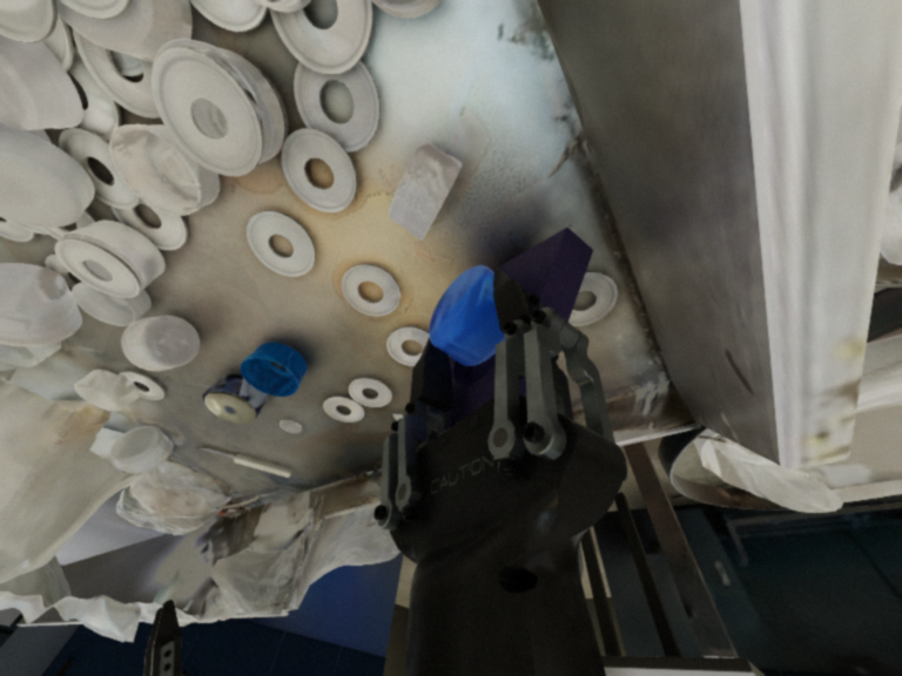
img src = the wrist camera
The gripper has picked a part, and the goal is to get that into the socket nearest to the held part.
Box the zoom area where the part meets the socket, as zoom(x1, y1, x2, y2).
zoom(420, 210, 640, 430)
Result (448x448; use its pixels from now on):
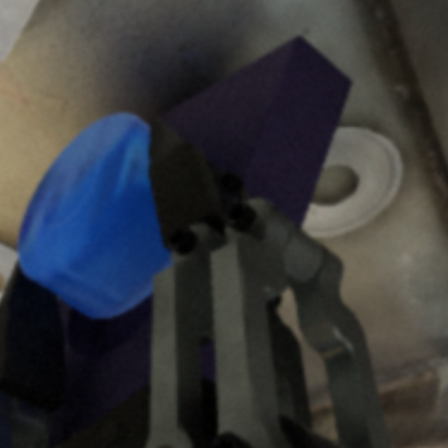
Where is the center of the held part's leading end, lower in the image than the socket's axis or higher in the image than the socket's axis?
higher
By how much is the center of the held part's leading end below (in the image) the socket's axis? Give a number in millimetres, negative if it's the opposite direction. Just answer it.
-11.9
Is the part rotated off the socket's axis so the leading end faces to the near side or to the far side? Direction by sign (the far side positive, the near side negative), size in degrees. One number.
+7.6
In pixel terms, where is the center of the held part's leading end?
[133, 232]
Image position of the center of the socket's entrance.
[124, 273]
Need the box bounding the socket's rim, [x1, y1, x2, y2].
[67, 191, 191, 360]
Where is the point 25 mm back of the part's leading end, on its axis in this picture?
[70, 190]
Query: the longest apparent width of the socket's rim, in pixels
195 px
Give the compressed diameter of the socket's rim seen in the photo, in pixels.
79 px
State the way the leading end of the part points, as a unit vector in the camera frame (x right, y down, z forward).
[0.77, 0.47, 0.44]
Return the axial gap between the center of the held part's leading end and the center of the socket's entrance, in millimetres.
5.5 mm
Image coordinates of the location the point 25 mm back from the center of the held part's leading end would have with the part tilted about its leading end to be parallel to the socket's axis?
[67, 189]
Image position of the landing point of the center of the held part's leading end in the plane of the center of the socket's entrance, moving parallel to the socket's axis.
[146, 241]
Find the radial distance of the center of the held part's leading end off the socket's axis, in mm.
12.0 mm
